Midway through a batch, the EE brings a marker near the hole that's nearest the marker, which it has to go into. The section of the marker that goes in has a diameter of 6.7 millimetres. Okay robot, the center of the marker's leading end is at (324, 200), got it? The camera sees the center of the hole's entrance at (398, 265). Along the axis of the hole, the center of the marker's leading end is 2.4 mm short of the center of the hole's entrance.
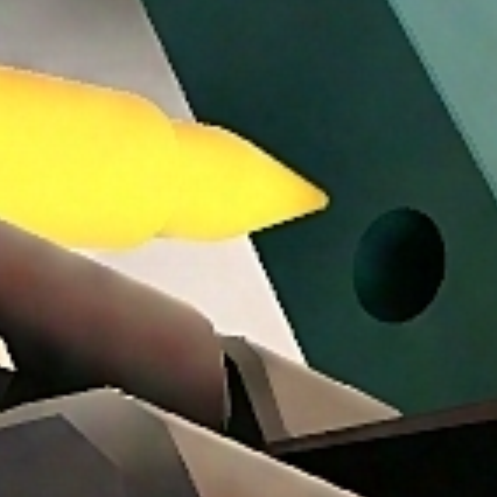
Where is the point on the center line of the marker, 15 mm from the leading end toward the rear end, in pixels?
(187, 181)
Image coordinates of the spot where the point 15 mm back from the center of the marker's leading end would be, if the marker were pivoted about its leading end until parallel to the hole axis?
(171, 146)
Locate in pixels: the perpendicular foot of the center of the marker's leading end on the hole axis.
(374, 257)
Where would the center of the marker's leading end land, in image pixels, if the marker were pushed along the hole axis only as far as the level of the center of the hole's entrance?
(347, 208)
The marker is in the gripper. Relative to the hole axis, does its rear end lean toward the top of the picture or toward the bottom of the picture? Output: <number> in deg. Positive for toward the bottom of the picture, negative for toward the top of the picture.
7
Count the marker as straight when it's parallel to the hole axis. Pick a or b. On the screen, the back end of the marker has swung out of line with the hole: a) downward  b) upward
a
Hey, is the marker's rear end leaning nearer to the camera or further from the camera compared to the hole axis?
Nearer
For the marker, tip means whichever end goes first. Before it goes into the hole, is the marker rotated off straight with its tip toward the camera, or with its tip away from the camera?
It's rotated with its tip away from the camera.
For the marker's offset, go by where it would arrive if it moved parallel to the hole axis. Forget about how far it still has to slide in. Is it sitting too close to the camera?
No
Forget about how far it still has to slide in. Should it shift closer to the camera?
Yes
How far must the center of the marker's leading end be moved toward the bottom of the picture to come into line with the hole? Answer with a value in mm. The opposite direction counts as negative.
2
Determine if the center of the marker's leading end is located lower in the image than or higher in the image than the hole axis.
Higher
